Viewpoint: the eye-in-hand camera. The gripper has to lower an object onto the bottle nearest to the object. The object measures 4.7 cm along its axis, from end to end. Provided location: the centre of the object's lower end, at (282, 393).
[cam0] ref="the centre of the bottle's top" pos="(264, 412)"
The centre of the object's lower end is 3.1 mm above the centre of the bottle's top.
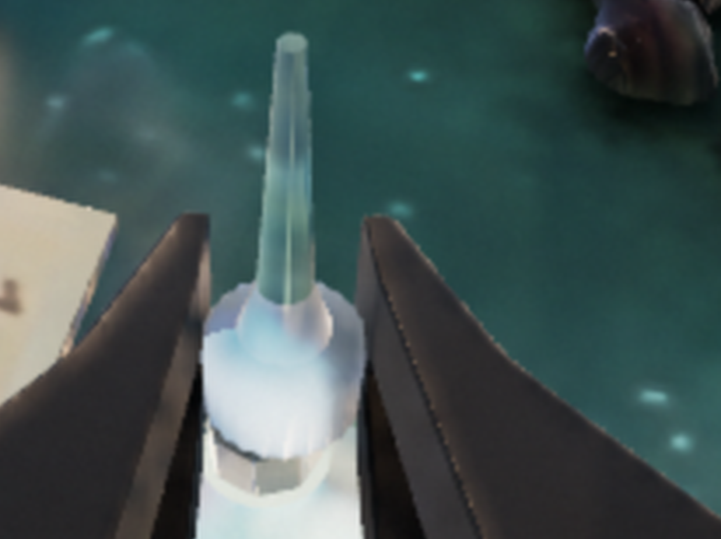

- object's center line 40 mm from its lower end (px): (289, 108)
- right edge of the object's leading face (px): (362, 391)
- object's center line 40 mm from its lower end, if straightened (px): (280, 109)
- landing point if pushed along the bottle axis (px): (282, 409)
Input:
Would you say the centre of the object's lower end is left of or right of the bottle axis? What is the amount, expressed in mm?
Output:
right, 2 mm
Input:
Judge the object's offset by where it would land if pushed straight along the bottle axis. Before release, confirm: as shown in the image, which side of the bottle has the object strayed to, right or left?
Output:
Right
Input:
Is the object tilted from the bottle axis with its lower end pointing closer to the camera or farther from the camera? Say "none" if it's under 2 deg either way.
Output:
none
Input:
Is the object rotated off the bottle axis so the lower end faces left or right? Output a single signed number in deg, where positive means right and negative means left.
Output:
-1
